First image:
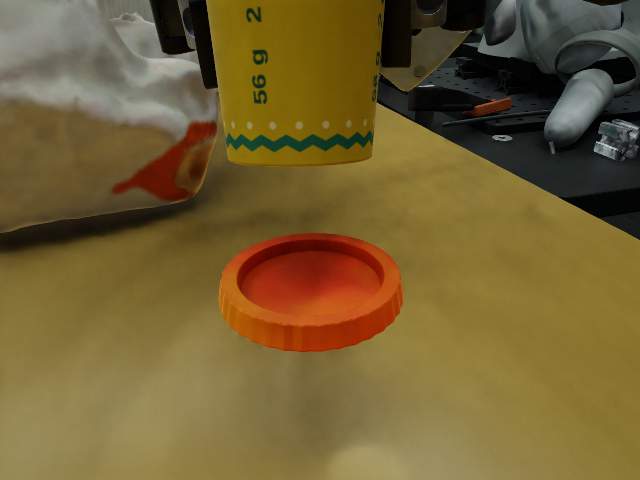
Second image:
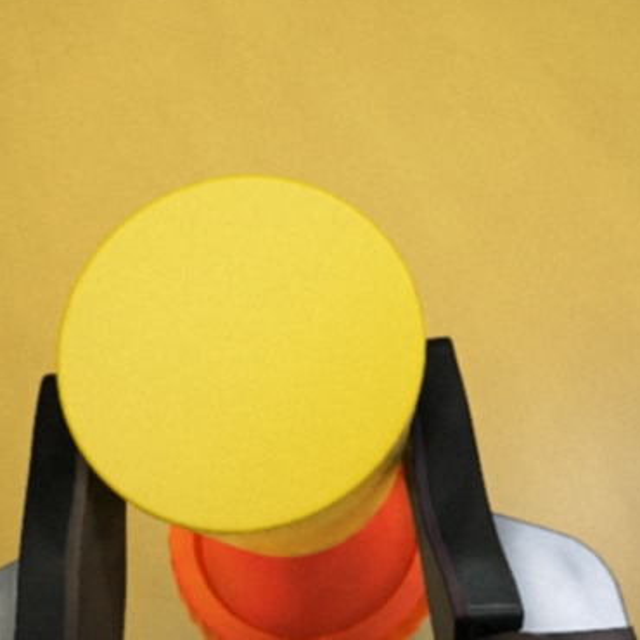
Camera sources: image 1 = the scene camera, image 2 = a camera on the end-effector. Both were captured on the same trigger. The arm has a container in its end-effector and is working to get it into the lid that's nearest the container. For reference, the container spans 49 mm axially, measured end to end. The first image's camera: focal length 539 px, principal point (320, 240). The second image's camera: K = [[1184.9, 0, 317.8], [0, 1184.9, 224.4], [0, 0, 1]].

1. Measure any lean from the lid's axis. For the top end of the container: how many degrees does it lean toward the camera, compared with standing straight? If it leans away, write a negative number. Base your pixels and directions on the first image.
-12°
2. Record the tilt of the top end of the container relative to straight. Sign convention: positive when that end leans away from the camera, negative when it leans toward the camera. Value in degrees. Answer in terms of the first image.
12°
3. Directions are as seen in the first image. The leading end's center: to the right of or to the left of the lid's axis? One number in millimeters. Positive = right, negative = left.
-1.6
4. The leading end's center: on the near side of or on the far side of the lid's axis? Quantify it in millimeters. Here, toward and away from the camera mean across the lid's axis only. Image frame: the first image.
far side, 0.1 mm
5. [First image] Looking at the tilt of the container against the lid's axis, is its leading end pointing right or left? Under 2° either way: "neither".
neither
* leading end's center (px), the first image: (300, 158)
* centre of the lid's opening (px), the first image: (310, 272)
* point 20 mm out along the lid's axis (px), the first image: (308, 203)
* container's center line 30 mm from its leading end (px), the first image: (296, 25)
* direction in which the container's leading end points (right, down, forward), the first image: [0.02, 0.97, 0.26]
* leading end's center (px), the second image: (287, 439)
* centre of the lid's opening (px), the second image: (305, 520)
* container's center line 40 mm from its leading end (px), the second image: (249, 364)
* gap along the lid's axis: 32.0 mm
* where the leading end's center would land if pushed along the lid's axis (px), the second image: (314, 518)
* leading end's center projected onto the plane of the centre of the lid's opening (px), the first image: (304, 272)
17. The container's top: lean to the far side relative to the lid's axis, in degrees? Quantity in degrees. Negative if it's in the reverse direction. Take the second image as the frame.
-12
